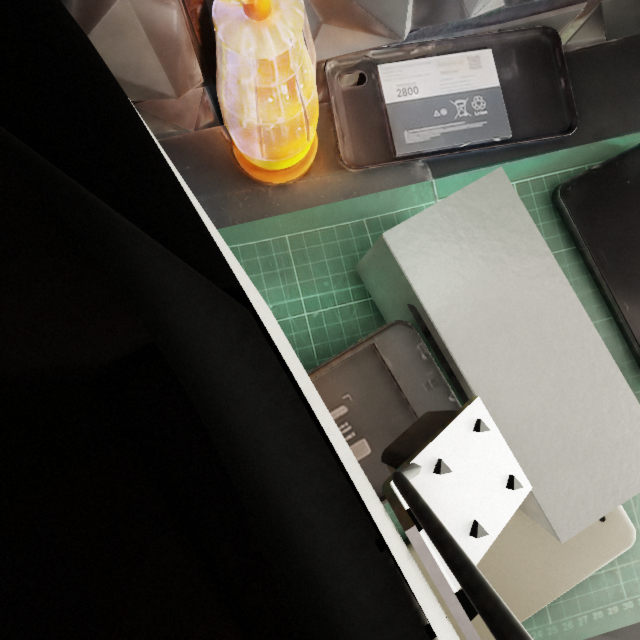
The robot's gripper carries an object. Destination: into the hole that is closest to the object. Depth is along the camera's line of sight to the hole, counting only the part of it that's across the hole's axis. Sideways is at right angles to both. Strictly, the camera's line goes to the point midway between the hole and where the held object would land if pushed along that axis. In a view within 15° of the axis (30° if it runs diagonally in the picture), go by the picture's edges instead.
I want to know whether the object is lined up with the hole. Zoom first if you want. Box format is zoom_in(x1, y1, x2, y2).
zoom_in(270, 250, 530, 510)
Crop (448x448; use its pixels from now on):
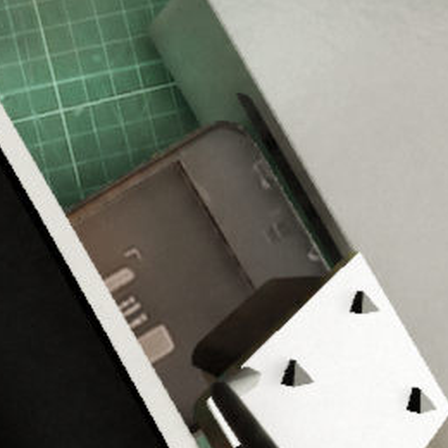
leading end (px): (300, 217)
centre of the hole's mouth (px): (309, 210)
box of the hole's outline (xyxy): [237, 94, 382, 329]
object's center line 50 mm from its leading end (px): (142, 316)
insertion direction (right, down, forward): [0.86, -0.50, 0.07]
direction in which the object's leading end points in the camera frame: [0.86, -0.51, 0.08]
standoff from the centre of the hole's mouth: 1.4 mm
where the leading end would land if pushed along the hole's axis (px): (305, 214)
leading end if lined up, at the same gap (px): (304, 213)

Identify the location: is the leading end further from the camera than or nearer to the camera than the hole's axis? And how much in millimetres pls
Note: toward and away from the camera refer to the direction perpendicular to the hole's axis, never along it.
further, 5.2 mm

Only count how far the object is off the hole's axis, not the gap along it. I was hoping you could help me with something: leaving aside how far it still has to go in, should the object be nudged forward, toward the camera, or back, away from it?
forward

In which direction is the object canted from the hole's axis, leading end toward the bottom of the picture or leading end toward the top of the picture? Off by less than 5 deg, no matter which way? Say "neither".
neither

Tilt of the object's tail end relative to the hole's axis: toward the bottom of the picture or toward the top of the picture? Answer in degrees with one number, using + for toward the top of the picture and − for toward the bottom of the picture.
-1

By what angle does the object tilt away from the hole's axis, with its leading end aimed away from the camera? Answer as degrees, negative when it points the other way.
0
